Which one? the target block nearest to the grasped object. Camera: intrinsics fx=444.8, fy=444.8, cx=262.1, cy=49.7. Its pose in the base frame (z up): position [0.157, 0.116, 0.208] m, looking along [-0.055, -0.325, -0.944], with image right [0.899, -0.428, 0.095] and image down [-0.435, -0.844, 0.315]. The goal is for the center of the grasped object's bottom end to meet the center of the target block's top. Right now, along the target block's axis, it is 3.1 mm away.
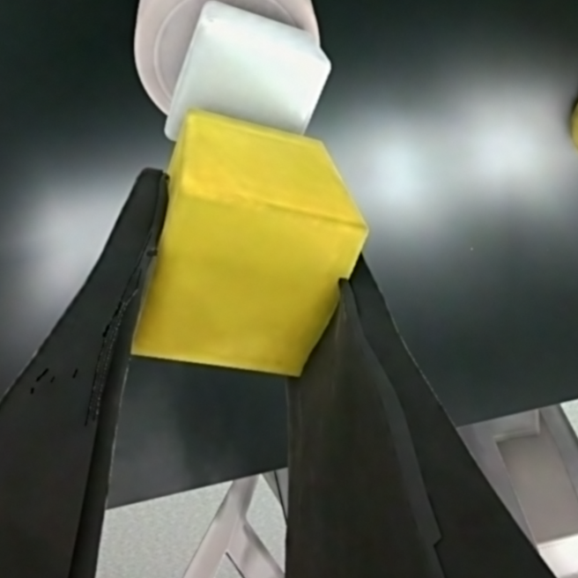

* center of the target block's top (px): [248, 103]
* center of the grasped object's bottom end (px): [235, 185]
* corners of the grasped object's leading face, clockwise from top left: [187, 105], [322, 140], [277, 255], [148, 230]
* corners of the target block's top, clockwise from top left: [203, 22], [334, 65], [287, 174], [163, 141]
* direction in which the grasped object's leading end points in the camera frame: [-0.12, -0.27, 0.96]
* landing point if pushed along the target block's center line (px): [234, 178]
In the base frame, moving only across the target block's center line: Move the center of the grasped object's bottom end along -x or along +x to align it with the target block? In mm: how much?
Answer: +x, 12 mm
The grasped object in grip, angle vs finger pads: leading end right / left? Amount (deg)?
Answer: 0 degrees
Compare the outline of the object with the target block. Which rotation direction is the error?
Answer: Counterclockwise
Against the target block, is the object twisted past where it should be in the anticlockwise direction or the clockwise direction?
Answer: anticlockwise
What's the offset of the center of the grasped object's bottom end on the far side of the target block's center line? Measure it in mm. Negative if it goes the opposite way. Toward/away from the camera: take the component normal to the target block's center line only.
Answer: 20
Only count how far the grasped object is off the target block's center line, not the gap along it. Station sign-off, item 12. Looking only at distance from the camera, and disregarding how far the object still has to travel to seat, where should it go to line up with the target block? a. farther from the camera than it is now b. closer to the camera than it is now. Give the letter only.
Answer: b
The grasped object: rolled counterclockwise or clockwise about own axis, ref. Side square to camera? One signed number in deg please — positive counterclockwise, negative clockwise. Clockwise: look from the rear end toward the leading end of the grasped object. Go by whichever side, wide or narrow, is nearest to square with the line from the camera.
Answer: -23
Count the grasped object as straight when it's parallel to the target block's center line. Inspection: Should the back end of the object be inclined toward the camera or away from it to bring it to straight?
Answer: The back end should be inclined 3° away from the camera.
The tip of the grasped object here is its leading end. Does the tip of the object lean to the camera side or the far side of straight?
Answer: It leans to the far side, by 3°.
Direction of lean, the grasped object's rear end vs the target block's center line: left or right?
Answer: right
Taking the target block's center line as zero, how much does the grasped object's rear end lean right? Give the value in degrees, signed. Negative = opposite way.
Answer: 2
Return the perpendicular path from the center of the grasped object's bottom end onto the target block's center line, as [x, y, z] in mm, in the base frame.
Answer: [12.2, 17.1, 0.0]
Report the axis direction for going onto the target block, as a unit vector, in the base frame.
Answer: [0.00, 0.00, -1.00]
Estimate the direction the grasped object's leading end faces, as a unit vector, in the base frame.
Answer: [-0.05, -0.03, -1.00]
